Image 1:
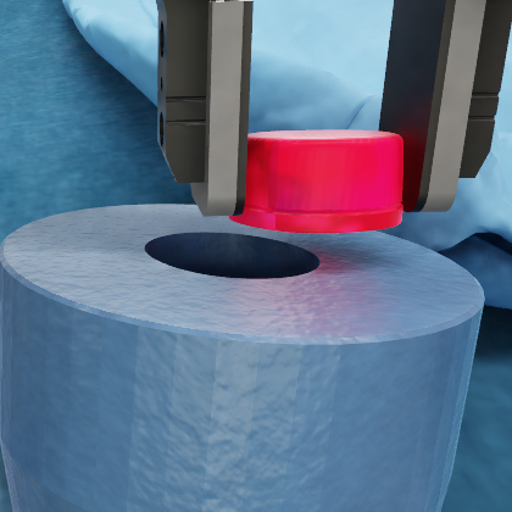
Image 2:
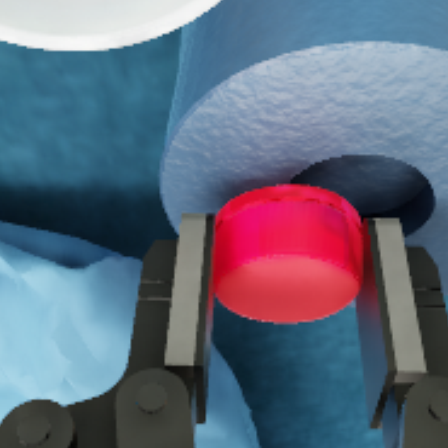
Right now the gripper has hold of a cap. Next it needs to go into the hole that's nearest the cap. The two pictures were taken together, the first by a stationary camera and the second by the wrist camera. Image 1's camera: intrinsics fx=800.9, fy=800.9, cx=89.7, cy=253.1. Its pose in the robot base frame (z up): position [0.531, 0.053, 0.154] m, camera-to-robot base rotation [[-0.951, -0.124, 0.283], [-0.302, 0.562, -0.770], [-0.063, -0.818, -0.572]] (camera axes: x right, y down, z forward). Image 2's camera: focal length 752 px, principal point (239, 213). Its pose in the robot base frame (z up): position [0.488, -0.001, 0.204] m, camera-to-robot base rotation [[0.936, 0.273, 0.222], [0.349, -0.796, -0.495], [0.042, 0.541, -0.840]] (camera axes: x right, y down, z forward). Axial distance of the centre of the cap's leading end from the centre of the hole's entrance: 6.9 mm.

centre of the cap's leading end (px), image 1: (312, 219)
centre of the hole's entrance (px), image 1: (230, 253)
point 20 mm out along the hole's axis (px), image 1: (240, 148)
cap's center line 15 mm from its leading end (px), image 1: (316, 140)
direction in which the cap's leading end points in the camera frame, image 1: [0.01, 0.98, 0.20]
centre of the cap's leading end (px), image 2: (287, 226)
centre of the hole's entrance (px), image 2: (358, 204)
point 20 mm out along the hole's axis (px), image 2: (359, 280)
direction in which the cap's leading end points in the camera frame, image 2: [0.03, -0.83, 0.56]
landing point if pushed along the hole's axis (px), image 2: (288, 202)
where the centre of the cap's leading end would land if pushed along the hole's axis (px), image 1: (308, 254)

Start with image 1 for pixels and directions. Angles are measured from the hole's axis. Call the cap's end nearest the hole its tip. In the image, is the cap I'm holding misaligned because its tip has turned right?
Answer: Yes

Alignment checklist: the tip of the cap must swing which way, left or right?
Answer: left

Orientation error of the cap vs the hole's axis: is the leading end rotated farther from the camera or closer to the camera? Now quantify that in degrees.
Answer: closer, 3.4°

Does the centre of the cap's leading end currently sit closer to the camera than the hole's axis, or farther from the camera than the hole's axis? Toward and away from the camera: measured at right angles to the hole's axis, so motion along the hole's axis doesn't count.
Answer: farther

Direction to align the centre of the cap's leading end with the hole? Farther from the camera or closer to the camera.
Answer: closer
